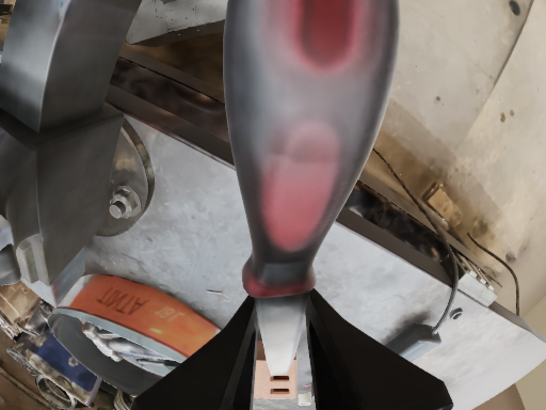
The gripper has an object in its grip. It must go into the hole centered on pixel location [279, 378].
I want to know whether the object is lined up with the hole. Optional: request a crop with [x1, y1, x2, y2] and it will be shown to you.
[210, 300, 320, 410]
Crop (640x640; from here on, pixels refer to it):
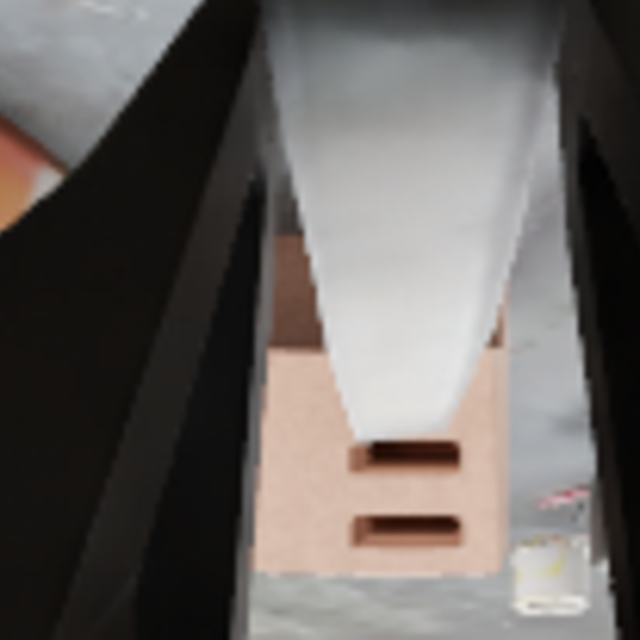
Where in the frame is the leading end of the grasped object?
(400, 428)
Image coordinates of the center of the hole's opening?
(405, 458)
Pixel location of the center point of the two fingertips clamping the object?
(414, 2)
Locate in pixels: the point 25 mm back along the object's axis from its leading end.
(402, 403)
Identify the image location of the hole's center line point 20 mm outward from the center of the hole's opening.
(393, 466)
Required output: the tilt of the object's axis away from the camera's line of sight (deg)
10
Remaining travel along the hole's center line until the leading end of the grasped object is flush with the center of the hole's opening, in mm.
Can't tell exactly when looking along the axis: probably 9 to 41 mm. A side view would settle it.
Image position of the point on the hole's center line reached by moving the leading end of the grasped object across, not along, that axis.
(396, 464)
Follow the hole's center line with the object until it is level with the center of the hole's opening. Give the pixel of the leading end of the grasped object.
(409, 423)
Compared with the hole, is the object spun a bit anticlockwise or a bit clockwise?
anticlockwise
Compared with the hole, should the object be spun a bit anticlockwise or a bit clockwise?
clockwise
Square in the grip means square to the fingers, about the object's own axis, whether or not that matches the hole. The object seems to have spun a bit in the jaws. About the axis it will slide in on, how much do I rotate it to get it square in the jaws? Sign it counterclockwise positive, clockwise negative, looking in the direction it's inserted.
-8°
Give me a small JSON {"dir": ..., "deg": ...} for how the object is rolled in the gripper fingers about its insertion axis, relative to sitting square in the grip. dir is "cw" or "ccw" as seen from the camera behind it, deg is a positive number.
{"dir": "ccw", "deg": 8}
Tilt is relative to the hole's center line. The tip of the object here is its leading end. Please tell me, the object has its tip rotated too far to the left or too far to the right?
Too far to the left.
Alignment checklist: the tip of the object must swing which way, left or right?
right
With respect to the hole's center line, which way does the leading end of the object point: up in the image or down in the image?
Down
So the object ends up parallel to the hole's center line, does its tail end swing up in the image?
No
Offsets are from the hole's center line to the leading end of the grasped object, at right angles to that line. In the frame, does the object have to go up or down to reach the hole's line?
It has to go down in the frame.
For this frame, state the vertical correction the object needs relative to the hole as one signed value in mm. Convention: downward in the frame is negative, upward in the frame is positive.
-7 mm
